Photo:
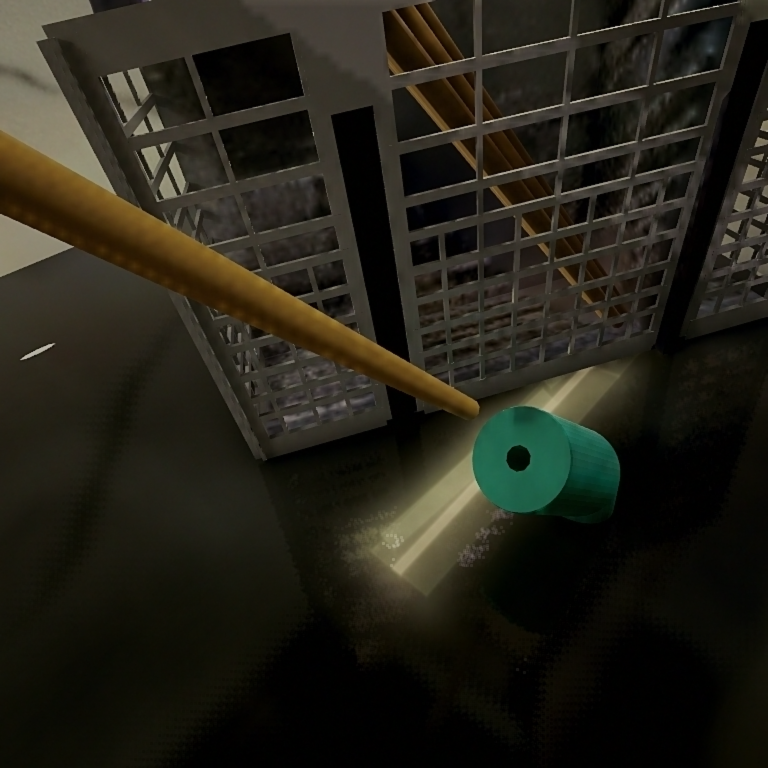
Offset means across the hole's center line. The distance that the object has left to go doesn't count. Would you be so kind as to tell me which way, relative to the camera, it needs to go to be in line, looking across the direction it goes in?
Toward the camera
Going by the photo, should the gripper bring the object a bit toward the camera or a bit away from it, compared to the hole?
A bit toward the camera, 6.3 mm.
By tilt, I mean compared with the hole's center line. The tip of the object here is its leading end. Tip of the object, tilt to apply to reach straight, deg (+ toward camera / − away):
3.2°
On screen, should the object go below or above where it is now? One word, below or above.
below
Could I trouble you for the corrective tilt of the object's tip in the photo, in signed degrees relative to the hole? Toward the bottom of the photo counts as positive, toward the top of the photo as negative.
-4.2°
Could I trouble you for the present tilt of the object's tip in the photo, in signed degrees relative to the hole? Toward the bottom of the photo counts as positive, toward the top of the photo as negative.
+4.2°
